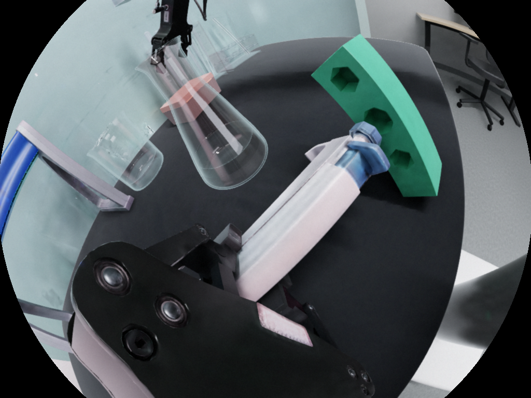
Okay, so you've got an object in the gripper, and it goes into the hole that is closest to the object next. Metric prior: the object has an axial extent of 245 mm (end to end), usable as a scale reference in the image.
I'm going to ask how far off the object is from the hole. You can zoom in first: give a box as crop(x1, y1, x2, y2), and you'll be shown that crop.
crop(240, 40, 420, 220)
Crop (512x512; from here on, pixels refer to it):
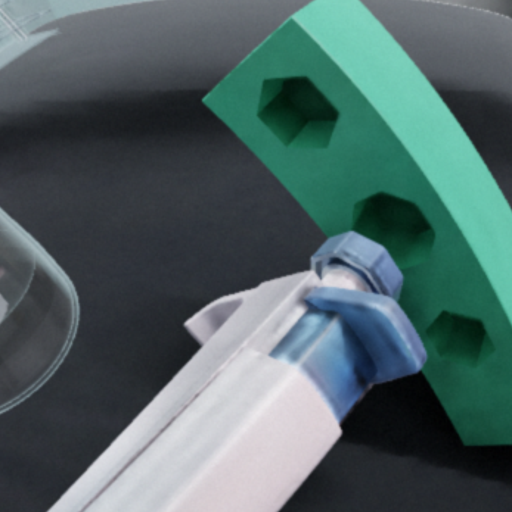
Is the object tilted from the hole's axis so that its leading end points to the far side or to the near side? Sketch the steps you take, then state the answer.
If it were straight, the object would be seen about 43° from end-on
It's seen about 52° from end-on
Its tail end leans 52 - 43 = 9° to the far side, so its leading end points to the near side
So: Near side
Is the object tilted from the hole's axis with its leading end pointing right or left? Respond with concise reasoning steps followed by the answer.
Leading end at [365, 267]
50 mm back along its center line: [210, 452]
If it were straight, that would be at [253, 467]
The difference has a component of 47.6 px left
At about 6.19 px/mm, that's 47.6 / 6.19 = 7.7 mm
Its tail end leans asin(7.7 / 50) = 9° that way, so its leading end points right
So: Right
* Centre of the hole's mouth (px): [392, 231]
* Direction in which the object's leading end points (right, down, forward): [0.69, -0.73, 0.03]
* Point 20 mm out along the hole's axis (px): [366, 287]
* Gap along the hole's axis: 15.6 mm
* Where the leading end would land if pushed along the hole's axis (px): [385, 225]
